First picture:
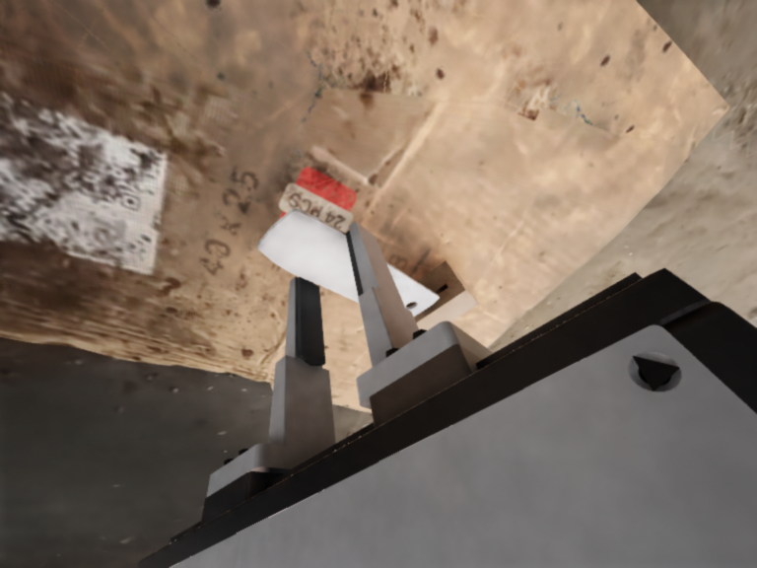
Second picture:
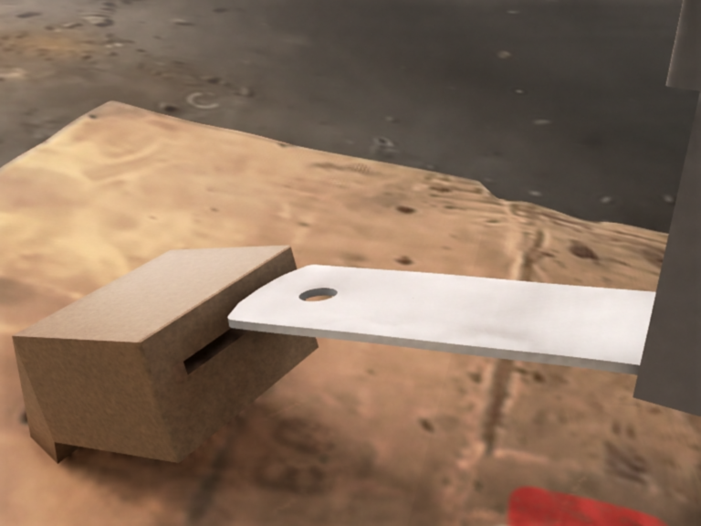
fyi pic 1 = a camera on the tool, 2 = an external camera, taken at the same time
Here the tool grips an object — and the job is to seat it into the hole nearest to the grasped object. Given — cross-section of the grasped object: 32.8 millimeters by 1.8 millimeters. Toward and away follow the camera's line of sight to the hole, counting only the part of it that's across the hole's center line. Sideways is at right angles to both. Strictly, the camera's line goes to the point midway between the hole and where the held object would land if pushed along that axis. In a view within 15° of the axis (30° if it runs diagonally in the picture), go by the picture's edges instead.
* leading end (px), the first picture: (421, 310)
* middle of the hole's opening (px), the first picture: (426, 299)
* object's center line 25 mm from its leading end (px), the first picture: (402, 300)
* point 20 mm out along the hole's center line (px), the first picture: (415, 292)
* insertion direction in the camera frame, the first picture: [0.49, 0.27, 0.83]
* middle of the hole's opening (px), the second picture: (238, 330)
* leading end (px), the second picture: (261, 291)
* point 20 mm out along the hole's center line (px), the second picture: (312, 333)
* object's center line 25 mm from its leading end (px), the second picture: (361, 301)
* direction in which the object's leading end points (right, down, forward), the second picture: [-0.87, -0.06, 0.49]
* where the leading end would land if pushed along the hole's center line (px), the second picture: (249, 291)
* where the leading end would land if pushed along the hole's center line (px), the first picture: (423, 311)
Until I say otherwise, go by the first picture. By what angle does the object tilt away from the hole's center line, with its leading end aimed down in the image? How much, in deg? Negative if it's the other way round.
0
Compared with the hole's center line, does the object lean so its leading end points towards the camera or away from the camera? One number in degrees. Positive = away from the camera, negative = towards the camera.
-7
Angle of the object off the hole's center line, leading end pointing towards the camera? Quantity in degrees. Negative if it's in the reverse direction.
+7
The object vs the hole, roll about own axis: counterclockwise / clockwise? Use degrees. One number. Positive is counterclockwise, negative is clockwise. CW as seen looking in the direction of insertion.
-3
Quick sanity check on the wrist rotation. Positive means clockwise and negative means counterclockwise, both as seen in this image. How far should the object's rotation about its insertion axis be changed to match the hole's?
-3°
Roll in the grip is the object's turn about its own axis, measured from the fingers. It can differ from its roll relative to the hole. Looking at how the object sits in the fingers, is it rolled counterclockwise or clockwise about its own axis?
clockwise
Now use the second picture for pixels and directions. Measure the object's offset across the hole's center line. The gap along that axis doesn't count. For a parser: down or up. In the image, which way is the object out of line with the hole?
up
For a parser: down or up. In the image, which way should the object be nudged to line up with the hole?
down
